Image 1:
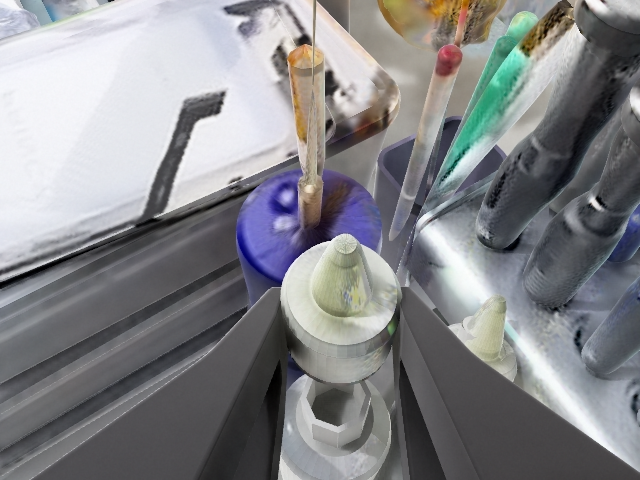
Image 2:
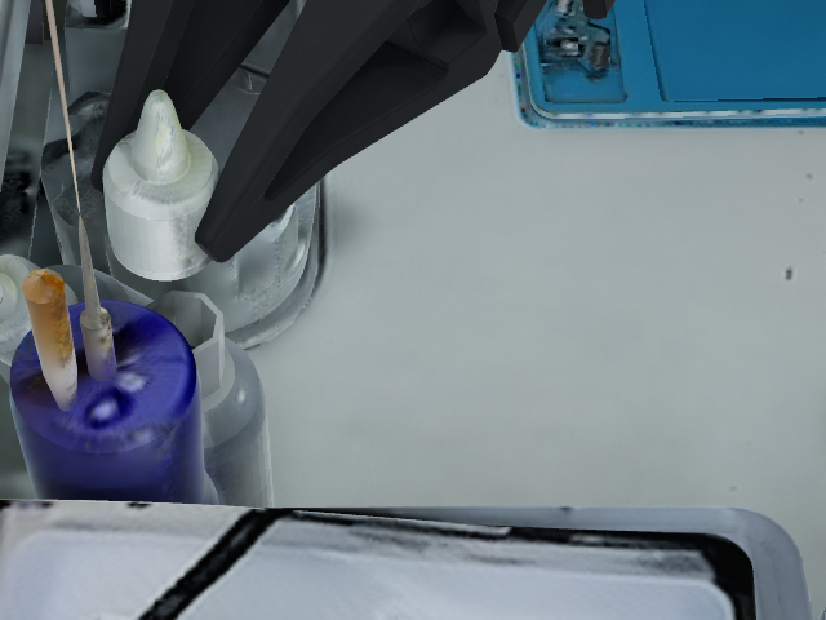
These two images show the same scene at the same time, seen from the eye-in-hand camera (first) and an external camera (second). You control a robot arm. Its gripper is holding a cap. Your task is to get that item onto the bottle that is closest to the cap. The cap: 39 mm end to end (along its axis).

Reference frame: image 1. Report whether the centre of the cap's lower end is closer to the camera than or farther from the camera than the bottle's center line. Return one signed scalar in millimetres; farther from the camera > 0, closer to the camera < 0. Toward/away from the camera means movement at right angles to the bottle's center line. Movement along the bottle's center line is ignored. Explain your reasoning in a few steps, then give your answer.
Image 1: leading end at (337, 333), bottle at (335, 396)
Image 2: leading end at (166, 236), bottle at (182, 322)
Let g be the gap along the axis, d the offset away from image 1's camera, and s the offset to the right in image 1
s ≈ 0.0 mm
In image 1 it looks 12.7 mm out along the axis: 0.28 g + 0.96 d = 12.7
In image 2 it looks 17.4 mm out along the axis: 0.6 g - 0.62 d + 0.51 s = 17.4
Solving: g = 32.8 mm, d = 3.7 mm
So: 3.7
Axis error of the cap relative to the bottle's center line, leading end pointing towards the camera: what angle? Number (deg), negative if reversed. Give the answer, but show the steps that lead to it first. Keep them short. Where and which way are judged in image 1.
If it were straight, the cap would be seen about 22° from end-on
It's seen about 21° from end-on
Its upper end leans 22 - 21 = 1° closer to the camera, so its leading end points farther from the camera
So: -1
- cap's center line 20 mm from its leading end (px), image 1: (338, 293)
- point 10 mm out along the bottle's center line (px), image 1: (336, 384)
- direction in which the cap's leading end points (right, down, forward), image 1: [0.02, 0.50, 0.86]
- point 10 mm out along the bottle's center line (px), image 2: (180, 294)
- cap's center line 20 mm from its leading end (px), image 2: (163, 169)
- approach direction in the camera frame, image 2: [-0.07, 0.60, 0.80]
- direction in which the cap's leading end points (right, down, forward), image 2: [-0.07, 0.61, 0.79]
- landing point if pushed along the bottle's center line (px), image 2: (171, 334)
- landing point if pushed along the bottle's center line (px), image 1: (336, 382)
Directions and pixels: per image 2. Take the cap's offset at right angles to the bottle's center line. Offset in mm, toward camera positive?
2.9 mm
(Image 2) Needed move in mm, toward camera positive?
-2.9 mm
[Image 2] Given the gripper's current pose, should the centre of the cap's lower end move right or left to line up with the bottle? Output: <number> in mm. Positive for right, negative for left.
2.4
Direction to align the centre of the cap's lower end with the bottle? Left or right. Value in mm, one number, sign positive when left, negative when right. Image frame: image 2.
-2.4
